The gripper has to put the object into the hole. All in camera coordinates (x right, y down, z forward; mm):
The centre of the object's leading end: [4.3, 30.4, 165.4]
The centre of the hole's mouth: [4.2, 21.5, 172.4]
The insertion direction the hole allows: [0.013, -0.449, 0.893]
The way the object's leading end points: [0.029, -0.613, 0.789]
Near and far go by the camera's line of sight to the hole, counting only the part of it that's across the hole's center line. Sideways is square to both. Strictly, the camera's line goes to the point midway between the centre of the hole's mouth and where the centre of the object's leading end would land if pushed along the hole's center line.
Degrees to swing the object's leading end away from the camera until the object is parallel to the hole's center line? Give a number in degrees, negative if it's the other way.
11
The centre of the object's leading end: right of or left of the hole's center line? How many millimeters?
0 mm
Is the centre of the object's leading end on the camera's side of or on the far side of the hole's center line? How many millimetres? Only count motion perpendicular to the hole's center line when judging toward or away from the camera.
Far side, 5 mm
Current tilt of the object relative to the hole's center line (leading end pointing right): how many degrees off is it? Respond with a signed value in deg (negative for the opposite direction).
1
